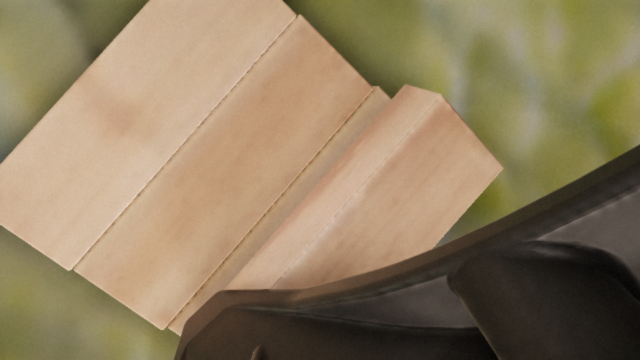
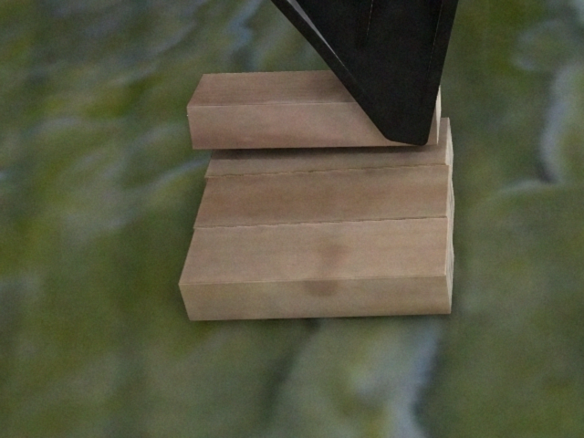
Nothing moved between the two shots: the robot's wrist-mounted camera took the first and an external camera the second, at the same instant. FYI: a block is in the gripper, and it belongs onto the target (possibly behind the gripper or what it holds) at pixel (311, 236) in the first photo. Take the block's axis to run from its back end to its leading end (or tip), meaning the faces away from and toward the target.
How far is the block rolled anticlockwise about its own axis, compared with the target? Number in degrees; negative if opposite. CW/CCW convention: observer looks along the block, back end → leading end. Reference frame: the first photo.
1

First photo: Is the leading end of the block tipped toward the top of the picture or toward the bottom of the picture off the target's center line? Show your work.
Leading end at [329, 239]
10 mm back along its center line: [345, 258]
If it were straight, that would be at [341, 252]
The difference has a component of 6.7 px toward the bottom of the picture
At about 4.52 px/mm, that's 6.7 / 4.52 = 1.5 mm
Its back end leans asin(1.5 / 10) = 9° that way, so its leading end points toward the top of the picture
Answer: up

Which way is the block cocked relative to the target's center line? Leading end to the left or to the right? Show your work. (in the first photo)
Leading end at [329, 239]
10 mm back along its center line: [345, 258]
If it were straight, that would be at [341, 252]
The difference has a component of 3.8 px to the right
At about 4.51 px/mm, that's 3.8 / 4.51 = 0.8 mm
Its back end leans asin(0.8 / 10) = 5° that way, so its leading end points to the left
Answer: left

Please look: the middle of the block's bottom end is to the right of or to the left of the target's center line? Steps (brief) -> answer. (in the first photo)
Leading end at [329, 239], target at [311, 236]
Gap along the axis ≈ 5.1 mm
Pushed straight on, it lands at [323, 233]
Its miss has a component of 12.2 px to the right
Scale that way ≈ 4.05 px/mm
Offset = 12.2 / 4.05 = 3.0 mm
Answer: right
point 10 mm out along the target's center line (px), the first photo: [322, 248]
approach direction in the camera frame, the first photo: [-0.25, -0.16, 0.95]
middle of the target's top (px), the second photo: [327, 146]
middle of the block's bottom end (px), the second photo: [318, 130]
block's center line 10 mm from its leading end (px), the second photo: [315, 100]
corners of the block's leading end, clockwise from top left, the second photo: [208, 115], [441, 110], [437, 145], [192, 150]
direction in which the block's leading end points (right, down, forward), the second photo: [0.09, 0.86, 0.50]
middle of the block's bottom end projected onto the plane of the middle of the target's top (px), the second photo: [320, 143]

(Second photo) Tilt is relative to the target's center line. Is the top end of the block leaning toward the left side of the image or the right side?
Right side

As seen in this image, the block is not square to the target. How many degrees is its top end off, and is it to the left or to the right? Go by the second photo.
5 degrees, to the right

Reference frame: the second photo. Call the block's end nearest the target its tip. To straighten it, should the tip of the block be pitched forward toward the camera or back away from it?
The tip should be pitched back away from the camera.

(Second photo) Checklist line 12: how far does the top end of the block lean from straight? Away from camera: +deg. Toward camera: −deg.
9°

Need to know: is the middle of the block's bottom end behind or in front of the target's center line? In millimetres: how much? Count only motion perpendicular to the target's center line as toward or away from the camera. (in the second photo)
behind, 2.4 mm

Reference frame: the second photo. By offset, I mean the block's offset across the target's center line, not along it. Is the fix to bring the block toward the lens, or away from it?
Toward the lens, 2.4 mm.
